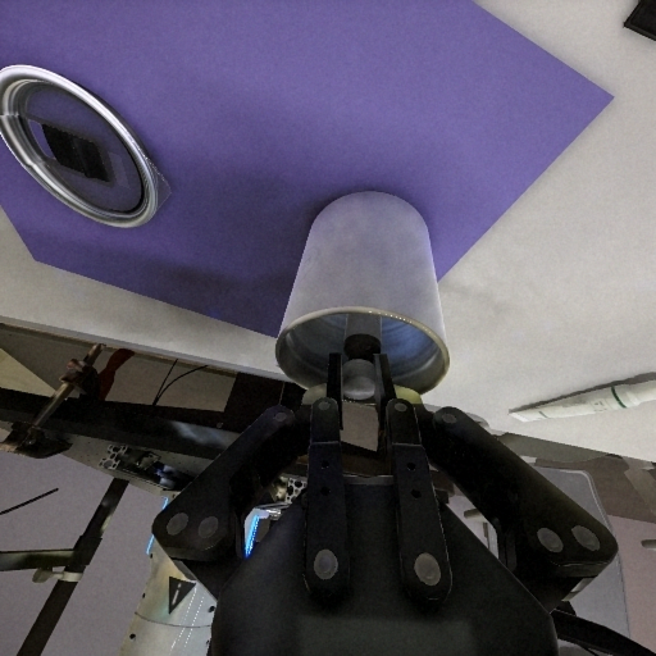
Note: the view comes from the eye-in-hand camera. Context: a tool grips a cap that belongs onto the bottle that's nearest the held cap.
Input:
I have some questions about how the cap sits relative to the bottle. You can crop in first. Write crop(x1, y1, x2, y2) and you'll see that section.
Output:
crop(320, 290, 450, 420)
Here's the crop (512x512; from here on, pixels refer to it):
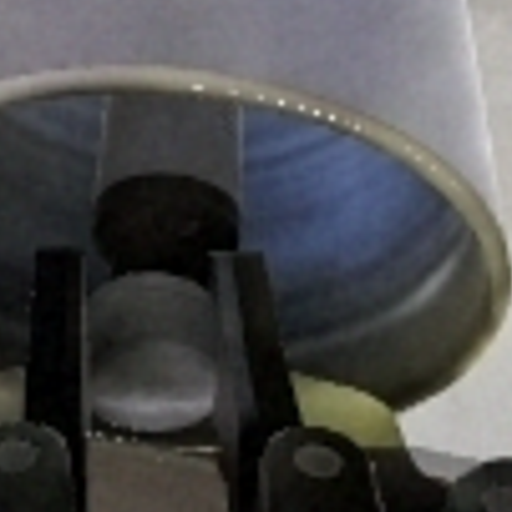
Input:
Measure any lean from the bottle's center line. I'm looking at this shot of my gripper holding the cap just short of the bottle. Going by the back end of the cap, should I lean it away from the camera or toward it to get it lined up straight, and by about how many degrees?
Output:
Away from the camera, 11°
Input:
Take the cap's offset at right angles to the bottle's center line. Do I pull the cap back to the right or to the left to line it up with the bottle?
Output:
right
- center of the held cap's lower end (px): (149, 319)
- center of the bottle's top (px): (161, 291)
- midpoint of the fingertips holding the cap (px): (149, 302)
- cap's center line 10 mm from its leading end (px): (152, 370)
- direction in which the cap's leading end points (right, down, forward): [0.04, -0.64, 0.77]
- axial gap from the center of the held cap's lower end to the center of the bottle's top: 4.8 mm
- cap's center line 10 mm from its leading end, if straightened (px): (145, 378)
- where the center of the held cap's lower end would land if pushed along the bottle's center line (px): (151, 292)
